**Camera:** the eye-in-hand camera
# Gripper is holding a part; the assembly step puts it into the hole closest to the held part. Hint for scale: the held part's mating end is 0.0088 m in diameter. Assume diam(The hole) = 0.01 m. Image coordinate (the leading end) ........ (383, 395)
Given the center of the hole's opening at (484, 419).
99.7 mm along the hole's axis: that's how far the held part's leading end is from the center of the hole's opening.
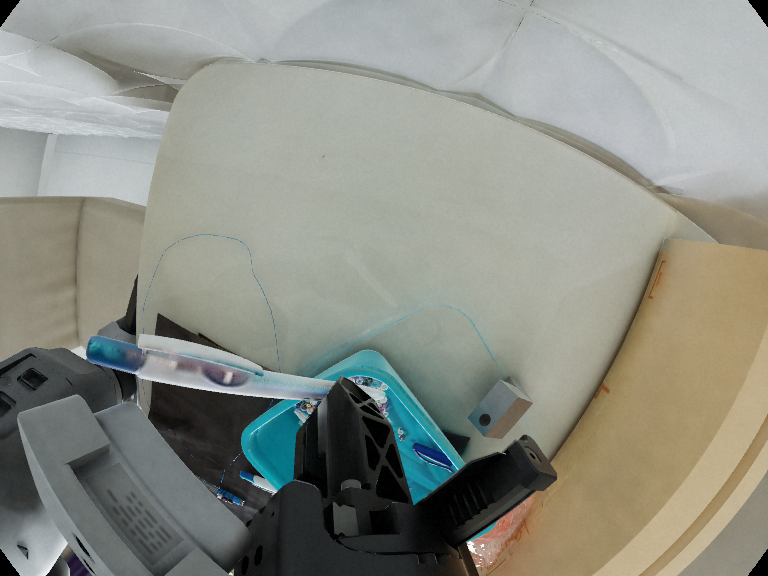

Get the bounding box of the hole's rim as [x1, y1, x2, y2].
[479, 413, 490, 426]
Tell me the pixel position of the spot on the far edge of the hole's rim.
(479, 418)
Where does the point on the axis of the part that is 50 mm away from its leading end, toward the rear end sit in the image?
(311, 389)
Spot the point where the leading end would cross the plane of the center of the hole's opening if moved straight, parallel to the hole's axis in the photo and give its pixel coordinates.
(475, 418)
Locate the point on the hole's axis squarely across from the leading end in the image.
(394, 397)
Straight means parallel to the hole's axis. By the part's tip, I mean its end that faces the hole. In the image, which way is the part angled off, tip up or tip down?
Tip up
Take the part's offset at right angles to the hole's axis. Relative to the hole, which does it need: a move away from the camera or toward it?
toward
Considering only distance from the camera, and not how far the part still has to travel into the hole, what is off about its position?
It is too far from the camera
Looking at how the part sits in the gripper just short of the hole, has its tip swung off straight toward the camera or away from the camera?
Its tip has swung 9° away from the camera.
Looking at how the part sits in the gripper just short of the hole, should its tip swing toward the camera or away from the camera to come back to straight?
Its tip should swing 9° toward the camera.
